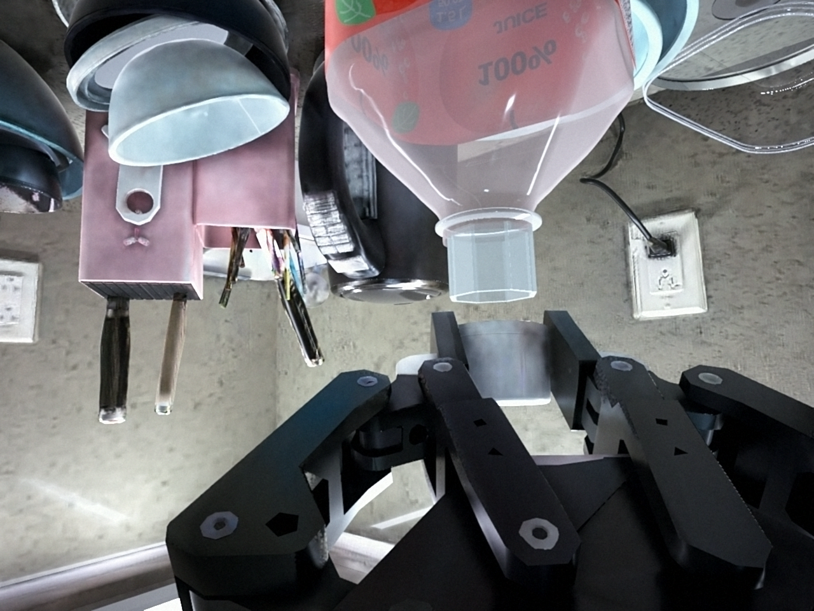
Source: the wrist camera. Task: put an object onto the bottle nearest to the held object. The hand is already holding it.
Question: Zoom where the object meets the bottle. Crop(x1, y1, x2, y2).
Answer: crop(430, 250, 600, 420)
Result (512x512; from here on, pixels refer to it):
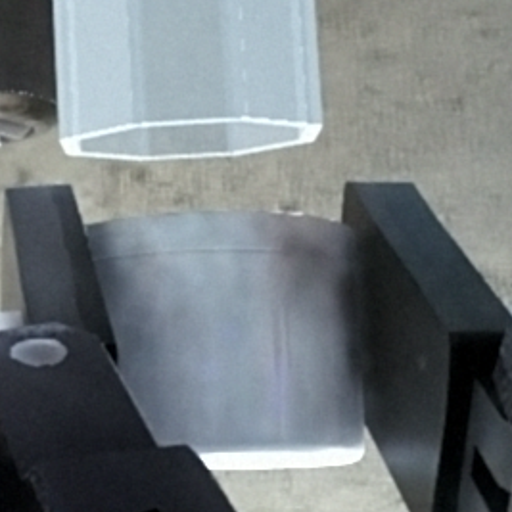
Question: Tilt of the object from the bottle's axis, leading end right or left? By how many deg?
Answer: 0 degrees
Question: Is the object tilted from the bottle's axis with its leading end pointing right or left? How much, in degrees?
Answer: 0 degrees
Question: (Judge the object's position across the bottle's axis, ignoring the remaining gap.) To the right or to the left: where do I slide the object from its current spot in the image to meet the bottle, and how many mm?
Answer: To the left, 0.7 mm
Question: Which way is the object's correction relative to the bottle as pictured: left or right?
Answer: Left
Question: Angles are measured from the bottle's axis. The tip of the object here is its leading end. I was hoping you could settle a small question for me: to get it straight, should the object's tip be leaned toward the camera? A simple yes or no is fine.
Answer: Yes
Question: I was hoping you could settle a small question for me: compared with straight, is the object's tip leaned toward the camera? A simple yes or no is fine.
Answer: No
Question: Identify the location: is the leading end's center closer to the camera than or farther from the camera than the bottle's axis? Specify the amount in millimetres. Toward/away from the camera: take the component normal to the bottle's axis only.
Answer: Farther, 12.7 mm
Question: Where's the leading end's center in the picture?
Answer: x=200, y=239
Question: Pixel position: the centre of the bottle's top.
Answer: x=188, y=141
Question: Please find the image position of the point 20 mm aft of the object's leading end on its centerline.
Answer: x=209, y=426
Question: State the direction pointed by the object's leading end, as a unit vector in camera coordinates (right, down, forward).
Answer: [0.00, -0.97, 0.23]
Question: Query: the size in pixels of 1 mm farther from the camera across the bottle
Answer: 1.5
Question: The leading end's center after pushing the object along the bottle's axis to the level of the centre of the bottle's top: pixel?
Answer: x=196, y=158
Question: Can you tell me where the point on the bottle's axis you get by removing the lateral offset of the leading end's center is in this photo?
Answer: x=193, y=228
